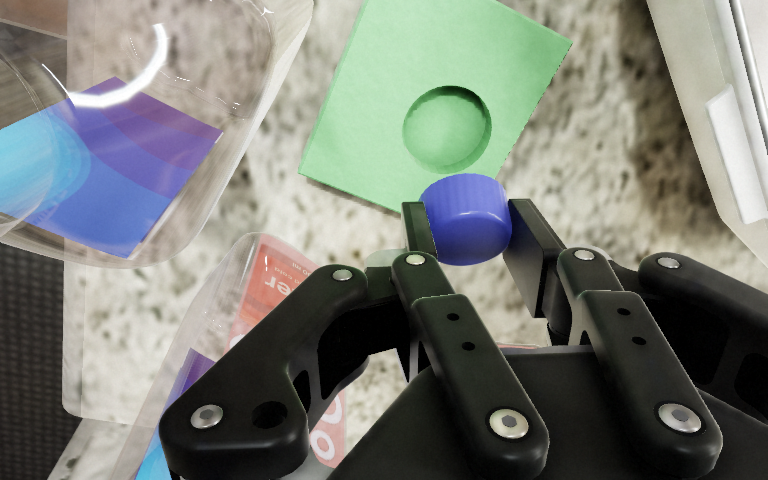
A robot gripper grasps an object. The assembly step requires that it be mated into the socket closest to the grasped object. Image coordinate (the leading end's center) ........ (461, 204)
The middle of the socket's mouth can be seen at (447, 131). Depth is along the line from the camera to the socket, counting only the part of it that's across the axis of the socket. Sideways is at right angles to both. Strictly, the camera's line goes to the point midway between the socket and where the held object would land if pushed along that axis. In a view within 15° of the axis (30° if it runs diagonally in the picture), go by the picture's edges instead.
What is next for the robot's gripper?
Swing the object's tail end 14.0° right and 21.7° closer to the camera, pivoting on its leading end. Move the object 8 mm right and 15 mm closer to the camera. Then push it straight in.
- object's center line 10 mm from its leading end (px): (465, 226)
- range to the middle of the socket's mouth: 20.3 cm
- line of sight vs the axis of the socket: 19.1°
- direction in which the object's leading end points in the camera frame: [-0.03, -0.80, 0.59]
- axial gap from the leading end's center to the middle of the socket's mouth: 31 mm
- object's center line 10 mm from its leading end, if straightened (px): (467, 216)
